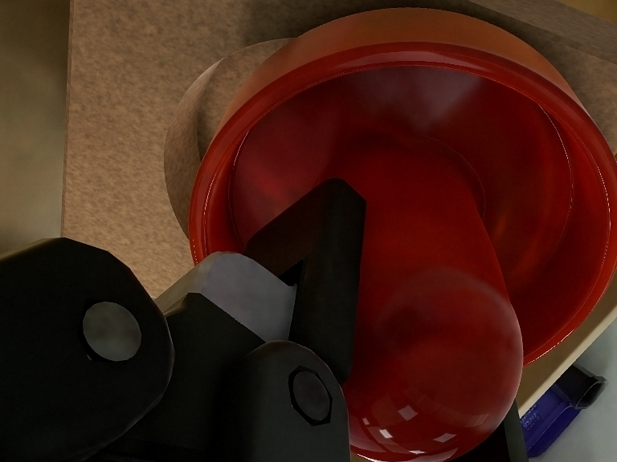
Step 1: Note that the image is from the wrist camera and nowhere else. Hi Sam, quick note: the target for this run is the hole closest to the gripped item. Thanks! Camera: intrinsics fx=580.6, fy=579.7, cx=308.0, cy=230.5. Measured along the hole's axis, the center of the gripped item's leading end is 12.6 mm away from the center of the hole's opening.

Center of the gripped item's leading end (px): (394, 198)
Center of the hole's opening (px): (313, 199)
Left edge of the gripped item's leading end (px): (213, 149)
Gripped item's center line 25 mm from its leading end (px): (398, 275)
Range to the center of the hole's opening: 13.8 cm
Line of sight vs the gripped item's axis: 31°
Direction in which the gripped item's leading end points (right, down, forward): [0.09, -0.57, 0.82]
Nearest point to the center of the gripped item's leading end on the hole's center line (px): (299, 228)
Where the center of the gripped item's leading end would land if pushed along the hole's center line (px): (400, 169)

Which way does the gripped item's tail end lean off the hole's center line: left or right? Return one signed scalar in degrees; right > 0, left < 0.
8

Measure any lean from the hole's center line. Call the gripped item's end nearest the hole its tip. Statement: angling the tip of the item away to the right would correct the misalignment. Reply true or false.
true

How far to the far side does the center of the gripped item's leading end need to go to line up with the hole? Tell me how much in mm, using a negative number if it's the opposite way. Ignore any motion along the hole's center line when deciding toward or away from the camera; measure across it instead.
15

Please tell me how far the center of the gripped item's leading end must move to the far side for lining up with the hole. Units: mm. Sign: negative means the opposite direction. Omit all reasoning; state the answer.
15
